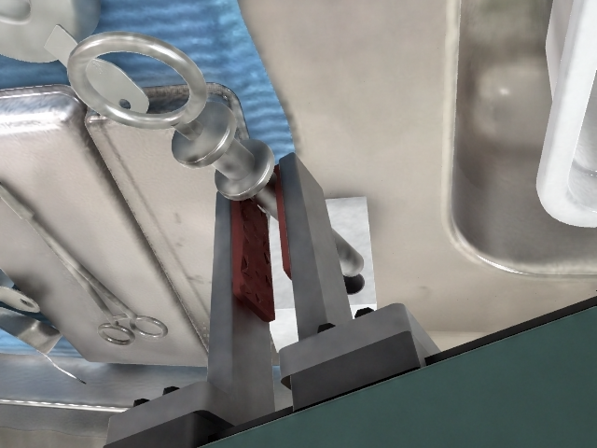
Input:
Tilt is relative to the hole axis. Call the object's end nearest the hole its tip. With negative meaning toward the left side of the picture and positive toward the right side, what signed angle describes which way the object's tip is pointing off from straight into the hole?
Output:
+22°
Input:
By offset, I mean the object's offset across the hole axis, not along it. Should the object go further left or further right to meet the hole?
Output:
left
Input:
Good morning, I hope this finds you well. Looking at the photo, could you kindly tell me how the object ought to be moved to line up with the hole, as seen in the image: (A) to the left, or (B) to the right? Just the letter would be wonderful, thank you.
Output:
A
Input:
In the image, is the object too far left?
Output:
No
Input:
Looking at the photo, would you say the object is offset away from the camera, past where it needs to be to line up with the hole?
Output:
No
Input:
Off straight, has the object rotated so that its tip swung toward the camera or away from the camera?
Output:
Away from the camera
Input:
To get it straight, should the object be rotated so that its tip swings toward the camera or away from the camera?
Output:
Toward the camera
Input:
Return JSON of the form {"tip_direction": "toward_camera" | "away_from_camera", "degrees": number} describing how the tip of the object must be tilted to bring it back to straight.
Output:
{"tip_direction": "toward_camera", "degrees": 14}
